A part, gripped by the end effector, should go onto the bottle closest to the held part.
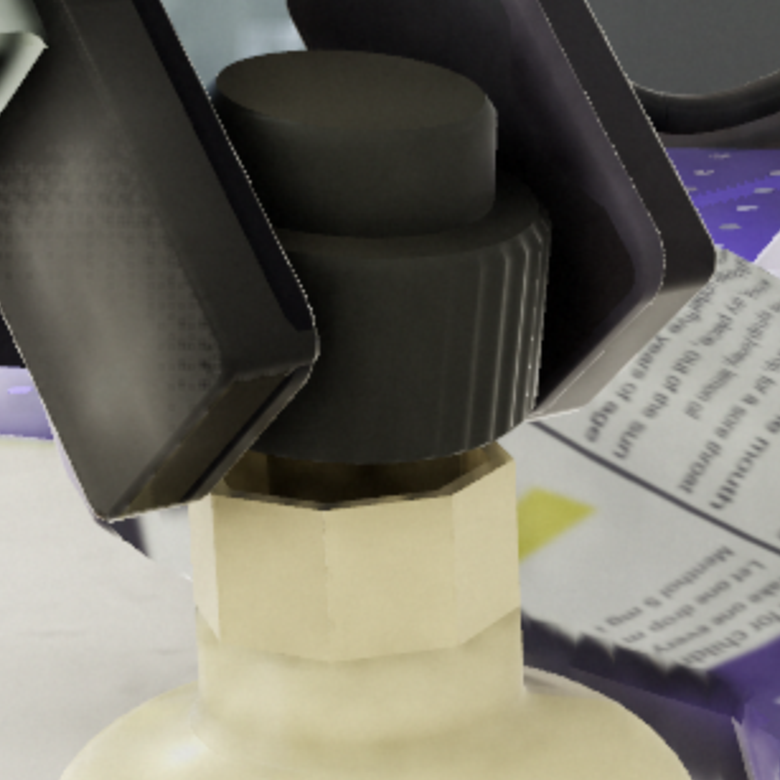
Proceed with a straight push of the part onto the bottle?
Not yet. Swing the part's top 7 degrees left and 6 degrees away from the camera, pivoting on its leading end. Move the part 1.5 mm away from the camera. Then slide it straight on.
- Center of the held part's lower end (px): (329, 384)
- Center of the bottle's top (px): (347, 458)
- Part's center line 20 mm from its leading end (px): (351, 97)
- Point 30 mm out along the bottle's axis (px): (325, 18)
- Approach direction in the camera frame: [0.06, 0.98, 0.20]
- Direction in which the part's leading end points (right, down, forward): [-0.05, 0.95, 0.30]
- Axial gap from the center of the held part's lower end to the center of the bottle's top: 5.6 mm
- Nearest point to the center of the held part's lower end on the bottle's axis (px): (343, 377)
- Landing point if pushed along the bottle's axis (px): (333, 465)
